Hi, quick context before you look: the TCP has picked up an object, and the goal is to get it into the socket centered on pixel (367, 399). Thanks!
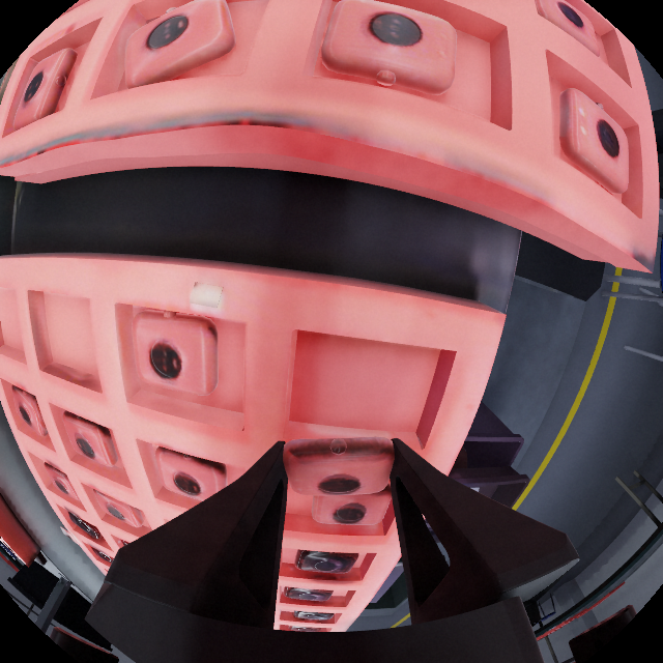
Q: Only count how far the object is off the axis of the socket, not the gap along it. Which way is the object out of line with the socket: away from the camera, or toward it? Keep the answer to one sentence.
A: It is out of line away from the camera.
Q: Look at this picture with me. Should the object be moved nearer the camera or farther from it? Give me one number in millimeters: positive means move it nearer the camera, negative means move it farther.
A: +23.3 mm
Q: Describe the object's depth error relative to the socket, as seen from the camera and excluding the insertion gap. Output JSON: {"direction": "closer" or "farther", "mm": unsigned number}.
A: {"direction": "farther", "mm": 23.3}
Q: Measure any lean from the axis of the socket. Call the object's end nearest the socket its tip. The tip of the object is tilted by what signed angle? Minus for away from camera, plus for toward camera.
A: +15.8°
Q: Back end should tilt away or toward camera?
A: toward
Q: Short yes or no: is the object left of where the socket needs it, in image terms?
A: Yes
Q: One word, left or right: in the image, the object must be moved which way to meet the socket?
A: right
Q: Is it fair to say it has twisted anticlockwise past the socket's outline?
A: Yes
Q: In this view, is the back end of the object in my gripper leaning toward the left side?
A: Yes
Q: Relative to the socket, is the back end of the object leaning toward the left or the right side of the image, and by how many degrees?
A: Toward the left side, 1.7 degrees
